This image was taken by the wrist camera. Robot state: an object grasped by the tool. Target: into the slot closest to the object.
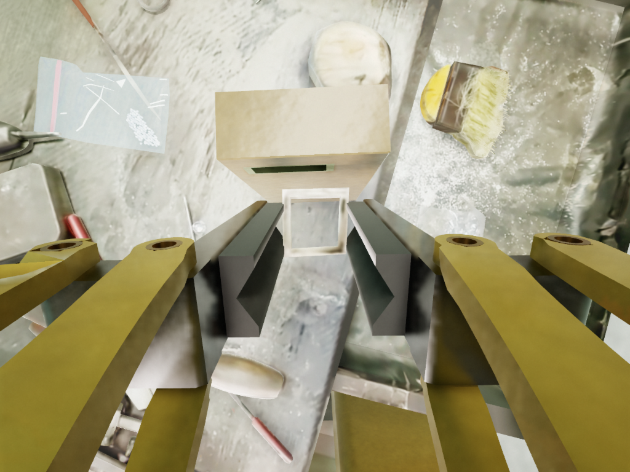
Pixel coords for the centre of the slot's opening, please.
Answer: [289, 169]
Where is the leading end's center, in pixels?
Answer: [315, 189]
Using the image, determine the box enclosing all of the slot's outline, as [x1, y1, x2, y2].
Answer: [250, 164, 326, 173]
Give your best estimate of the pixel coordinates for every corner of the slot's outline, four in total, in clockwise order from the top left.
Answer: [250, 167], [326, 164], [326, 170], [255, 173]
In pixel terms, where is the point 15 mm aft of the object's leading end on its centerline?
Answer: [316, 224]
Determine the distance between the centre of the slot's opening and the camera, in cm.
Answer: 13.5 cm
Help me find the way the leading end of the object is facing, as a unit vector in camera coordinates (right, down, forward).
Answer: [-0.03, -1.00, 0.00]
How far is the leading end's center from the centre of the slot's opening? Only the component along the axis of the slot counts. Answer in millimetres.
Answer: 9.9 mm
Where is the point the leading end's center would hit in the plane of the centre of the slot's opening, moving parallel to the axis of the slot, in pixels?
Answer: [314, 166]
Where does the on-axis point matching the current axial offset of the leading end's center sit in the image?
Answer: [290, 191]
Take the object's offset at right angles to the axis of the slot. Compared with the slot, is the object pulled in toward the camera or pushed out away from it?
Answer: Pulled in
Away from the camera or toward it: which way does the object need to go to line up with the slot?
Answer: away
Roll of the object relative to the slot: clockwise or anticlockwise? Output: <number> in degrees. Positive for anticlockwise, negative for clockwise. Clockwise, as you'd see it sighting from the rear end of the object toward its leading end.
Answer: -2
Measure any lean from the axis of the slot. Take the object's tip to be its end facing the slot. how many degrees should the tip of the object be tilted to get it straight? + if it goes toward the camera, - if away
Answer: -2°
